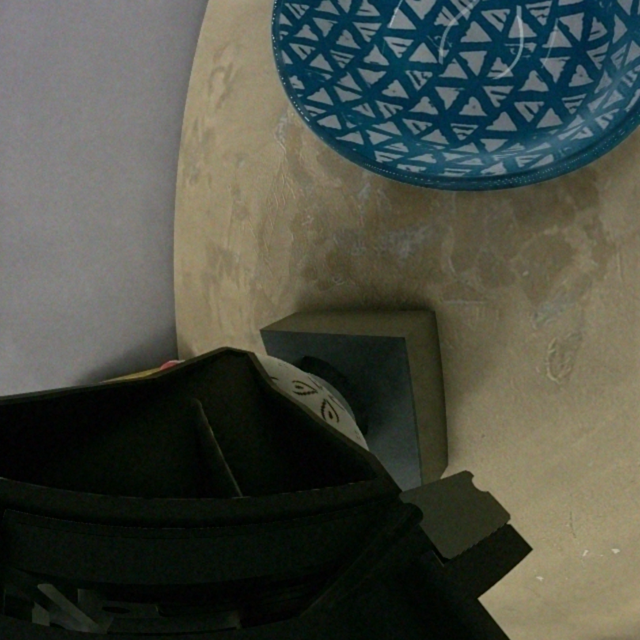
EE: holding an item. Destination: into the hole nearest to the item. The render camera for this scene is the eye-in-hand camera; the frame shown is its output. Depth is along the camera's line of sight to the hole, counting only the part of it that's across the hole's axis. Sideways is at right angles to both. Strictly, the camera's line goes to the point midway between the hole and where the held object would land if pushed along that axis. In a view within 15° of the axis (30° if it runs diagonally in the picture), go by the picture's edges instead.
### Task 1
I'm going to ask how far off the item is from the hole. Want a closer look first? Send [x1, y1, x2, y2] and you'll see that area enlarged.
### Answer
[200, 310, 410, 520]
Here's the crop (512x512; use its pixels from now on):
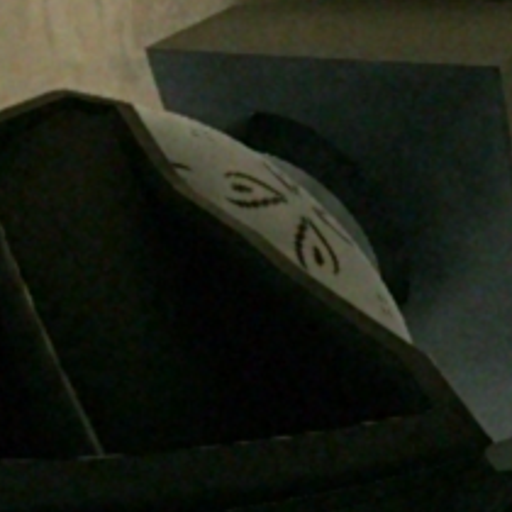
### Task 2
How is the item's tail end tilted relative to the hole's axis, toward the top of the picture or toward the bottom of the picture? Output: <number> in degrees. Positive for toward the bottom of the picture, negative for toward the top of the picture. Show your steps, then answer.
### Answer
Leading end at [287, 244]
10 mm back along its center line: [259, 271]
If it were straight, that would be at [255, 268]
The difference has a component of 4.1 px toward the bottom of the picture
At about 4.71 px/mm, that's 4.1 / 4.71 = 0.9 mm
Its tail end leans asin(0.9 / 10) = 5° that way, so its leading end points toward the top of the picture
So: 5
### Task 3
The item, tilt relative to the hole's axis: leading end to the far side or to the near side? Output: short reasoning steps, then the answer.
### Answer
If it were straight, the item would be seen about 58° from end-on
It's seen about 55° from end-on
Its tail end leans 58 - 55 = 3° to the near side, so its leading end points to the far side
So: far side
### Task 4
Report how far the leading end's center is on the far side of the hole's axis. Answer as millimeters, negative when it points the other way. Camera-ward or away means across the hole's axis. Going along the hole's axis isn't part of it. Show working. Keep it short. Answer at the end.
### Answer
Leading end at [287, 244], hole at [303, 229]
Gap along the axis ≈ 10.3 mm
Pushed straight in, it lands at [317, 220]
Its miss has a component of 16.7 px to the near side
Scale that way ≈ 2.43 px/mm
Offset = 16.7 / 2.43 = 6.9 mm
So: -6.9
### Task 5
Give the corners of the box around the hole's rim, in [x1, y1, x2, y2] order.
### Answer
[214, 113, 409, 331]
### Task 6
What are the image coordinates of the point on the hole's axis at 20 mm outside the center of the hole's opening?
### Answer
[243, 275]
